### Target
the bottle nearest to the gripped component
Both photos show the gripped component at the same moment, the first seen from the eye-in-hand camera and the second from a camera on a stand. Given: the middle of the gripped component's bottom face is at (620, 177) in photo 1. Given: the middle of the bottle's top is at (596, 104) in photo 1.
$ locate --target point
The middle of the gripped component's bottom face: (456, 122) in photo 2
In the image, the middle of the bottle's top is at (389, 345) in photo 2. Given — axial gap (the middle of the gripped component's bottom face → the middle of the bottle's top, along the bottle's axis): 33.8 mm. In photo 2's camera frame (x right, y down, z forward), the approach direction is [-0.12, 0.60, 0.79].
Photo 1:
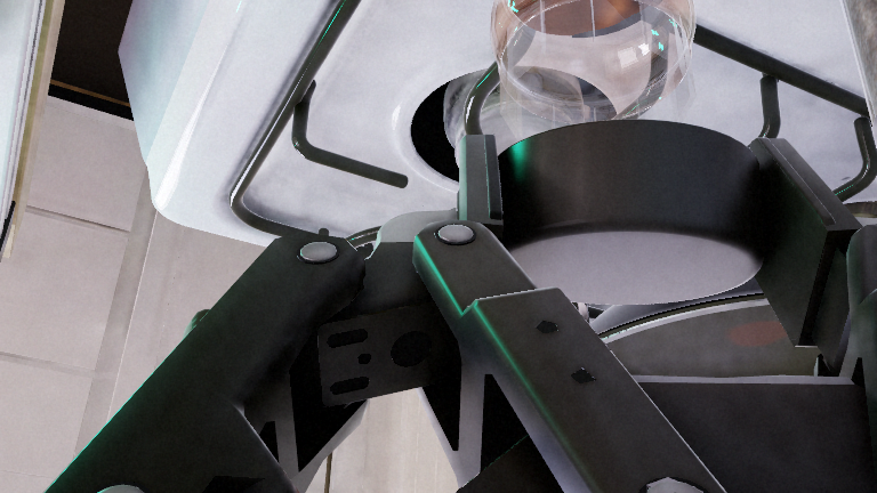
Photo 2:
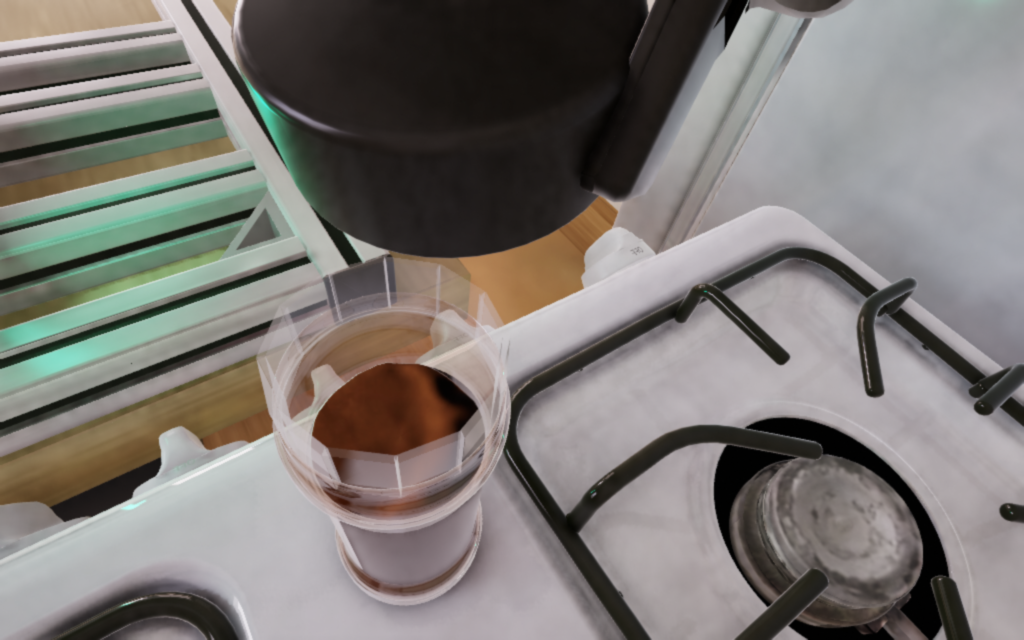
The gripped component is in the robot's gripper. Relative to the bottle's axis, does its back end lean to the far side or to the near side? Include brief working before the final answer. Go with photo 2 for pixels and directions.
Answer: If it were straight, the gripped component would be seen about 58° from end-on
It's seen about 49° from end-on
Its back end leans 58 - 49 = 9° to the near side, so its leading end points to the far side
Answer: near side
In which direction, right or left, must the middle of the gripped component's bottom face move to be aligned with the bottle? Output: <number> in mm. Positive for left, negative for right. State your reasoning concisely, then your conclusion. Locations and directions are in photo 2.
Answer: Leading end at (456, 122), bottle at (389, 345)
Gap along the axis ≈ 33.8 mm
Pushed straight on, it lands at (450, 273)
Its miss has a component of 62.9 px right
Scale that way ≈ 5.34 px/mm
Offset = 62.9 / 5.34 = 11.8 mm
Answer: 11.8
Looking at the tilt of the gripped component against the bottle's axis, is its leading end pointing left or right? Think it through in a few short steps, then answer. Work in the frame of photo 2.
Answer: Leading end at (456, 122)
10 mm back along its center line: (449, 61)
If it were straight, that would be at (459, 55)
The difference has a component of 10.2 px left
At about 7.51 px/mm, that's 10.2 / 7.51 = 1.4 mm
Its back end leans asin(1.4 / 10) = 8° that way, so its leading end points right
Answer: right
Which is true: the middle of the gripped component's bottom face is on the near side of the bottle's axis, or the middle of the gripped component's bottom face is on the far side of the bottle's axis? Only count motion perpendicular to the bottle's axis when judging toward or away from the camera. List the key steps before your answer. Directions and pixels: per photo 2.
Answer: Photo 2: leading end at (456, 122), bottle at (389, 345)
Photo 1: leading end at (620, 177), bottle at (596, 104)
Let g be the gap along the axis, d the offset away from photo 2's camera, and s the offset to the right in photo 2
s ≈ 11.8 mm
In photo 2 it looks 32.0 mm out along the axis: 0.57 g + 0.82 d - 0.09 s = 32.0
In photo 1 it looks 14.0 mm out along the axis: 0.79 g - 0.56 d - 0.26 s = 14.0
Solving: g = 33.6 mm, d = 16.9 mm
Answer: far side
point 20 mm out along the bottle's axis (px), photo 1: (601, 177)
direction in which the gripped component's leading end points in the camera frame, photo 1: [0.05, -0.95, 0.31]
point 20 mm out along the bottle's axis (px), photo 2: (380, 269)
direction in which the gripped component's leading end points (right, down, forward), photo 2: [0.00, 0.47, 0.88]
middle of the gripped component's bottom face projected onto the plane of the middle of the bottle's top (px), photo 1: (608, 41)
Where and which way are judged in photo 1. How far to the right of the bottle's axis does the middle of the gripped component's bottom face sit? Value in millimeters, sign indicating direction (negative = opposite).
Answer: 3.7
